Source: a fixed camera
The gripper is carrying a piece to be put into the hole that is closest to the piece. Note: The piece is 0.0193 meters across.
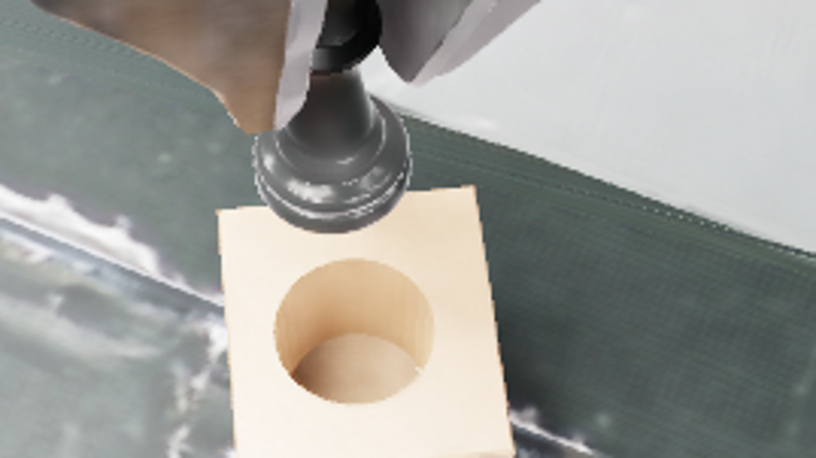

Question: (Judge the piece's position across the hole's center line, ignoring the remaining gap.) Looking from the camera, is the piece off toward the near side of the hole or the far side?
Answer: Far side
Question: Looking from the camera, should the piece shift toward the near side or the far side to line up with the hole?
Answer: Near side
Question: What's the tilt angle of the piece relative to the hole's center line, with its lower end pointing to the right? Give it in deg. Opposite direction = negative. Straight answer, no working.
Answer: 0.9
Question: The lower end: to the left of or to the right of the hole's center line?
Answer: Left
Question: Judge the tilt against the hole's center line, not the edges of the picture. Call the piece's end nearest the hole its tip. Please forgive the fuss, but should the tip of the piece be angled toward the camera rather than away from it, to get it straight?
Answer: No
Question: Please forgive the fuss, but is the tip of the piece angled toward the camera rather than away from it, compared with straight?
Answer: Yes
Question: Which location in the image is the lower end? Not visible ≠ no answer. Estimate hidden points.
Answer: (333, 172)
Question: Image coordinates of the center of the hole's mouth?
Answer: (354, 330)
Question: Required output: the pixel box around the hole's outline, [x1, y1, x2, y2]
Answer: [273, 258, 434, 404]
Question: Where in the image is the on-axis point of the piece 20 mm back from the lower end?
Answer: (324, 56)
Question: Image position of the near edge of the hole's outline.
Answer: (357, 405)
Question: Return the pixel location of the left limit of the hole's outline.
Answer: (273, 333)
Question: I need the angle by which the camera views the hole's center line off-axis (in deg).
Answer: 26.5°
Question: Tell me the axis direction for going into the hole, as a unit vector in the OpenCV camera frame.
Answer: [0.00, 0.31, 0.95]
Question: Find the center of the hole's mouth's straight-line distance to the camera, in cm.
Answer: 17.9 cm
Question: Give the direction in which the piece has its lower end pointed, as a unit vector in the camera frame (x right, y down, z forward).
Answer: [0.02, 0.37, 0.93]
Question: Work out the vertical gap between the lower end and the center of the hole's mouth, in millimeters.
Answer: 28.5 mm
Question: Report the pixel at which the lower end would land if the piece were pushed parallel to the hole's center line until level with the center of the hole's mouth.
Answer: (339, 283)
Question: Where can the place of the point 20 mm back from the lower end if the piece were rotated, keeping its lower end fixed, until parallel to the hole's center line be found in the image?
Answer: (327, 67)
